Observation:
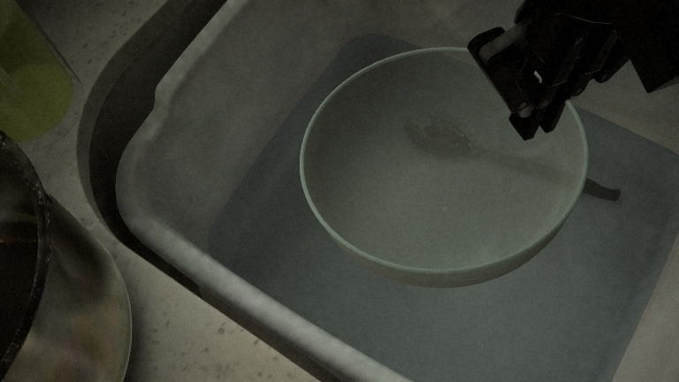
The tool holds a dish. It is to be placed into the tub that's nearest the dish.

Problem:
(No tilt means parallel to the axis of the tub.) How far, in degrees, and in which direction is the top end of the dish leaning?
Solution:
3° to the left

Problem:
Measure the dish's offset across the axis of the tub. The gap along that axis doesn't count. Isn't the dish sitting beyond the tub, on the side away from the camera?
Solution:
No

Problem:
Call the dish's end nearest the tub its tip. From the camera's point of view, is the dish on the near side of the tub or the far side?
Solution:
The near side.

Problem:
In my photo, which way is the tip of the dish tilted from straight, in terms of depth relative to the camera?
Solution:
Toward the camera

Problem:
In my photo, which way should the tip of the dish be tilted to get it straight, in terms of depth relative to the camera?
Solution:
Away from the camera

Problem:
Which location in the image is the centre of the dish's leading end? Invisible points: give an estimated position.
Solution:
(442, 204)

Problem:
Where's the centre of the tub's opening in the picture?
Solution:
(443, 204)

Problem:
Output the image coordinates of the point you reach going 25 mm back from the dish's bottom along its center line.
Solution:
(441, 184)

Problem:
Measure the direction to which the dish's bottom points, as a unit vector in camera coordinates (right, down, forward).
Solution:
[0.15, 0.57, 0.80]

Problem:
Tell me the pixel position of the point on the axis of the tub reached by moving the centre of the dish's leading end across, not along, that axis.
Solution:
(444, 189)

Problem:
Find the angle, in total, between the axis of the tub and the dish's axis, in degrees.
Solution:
8
